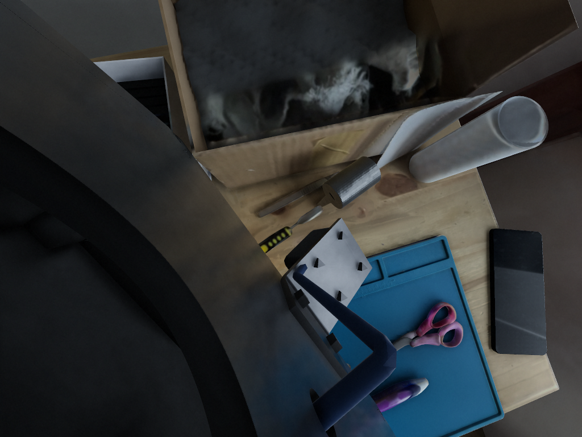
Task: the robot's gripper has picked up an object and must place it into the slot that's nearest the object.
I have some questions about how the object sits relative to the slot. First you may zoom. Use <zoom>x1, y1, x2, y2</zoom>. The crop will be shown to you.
<zoom>250, 150, 350, 250</zoom>
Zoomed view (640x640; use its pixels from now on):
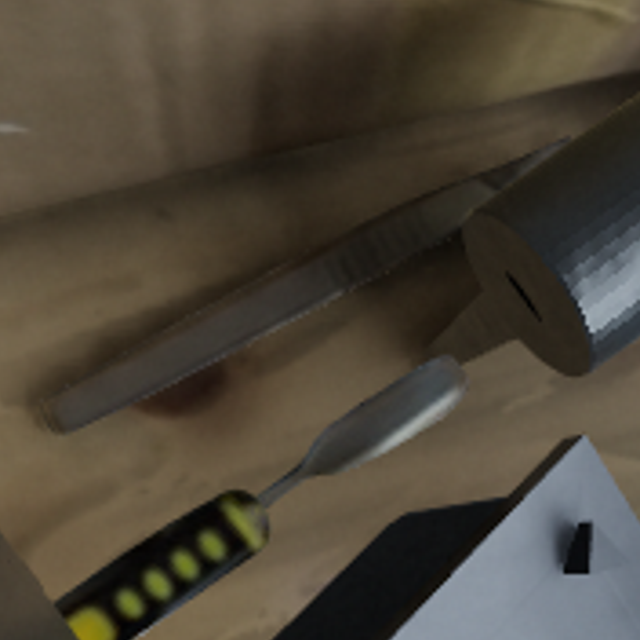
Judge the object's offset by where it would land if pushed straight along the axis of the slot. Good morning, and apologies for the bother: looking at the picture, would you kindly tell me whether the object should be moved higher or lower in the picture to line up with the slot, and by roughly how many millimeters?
Higher, by 3.2 mm
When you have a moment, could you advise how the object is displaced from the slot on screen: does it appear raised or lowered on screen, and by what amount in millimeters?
Lowered, 3.2 mm
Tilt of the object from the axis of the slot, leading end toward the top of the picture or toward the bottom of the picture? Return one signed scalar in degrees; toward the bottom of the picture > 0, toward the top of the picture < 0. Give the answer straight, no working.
0
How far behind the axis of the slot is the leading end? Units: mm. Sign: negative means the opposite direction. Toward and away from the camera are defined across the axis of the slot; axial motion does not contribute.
-3.7
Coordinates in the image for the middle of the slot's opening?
(524, 296)
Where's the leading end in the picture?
(462, 367)
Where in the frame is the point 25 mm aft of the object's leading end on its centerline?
(321, 467)
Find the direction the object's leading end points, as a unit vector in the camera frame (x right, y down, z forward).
[0.82, -0.57, 0.10]
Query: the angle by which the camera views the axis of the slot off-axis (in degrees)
70
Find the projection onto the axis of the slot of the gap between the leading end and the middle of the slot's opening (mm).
14.9
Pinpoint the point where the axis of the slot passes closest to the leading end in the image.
(444, 353)
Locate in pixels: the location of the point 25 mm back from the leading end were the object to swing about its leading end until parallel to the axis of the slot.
(322, 468)
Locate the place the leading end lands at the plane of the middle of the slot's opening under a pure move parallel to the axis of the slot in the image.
(544, 309)
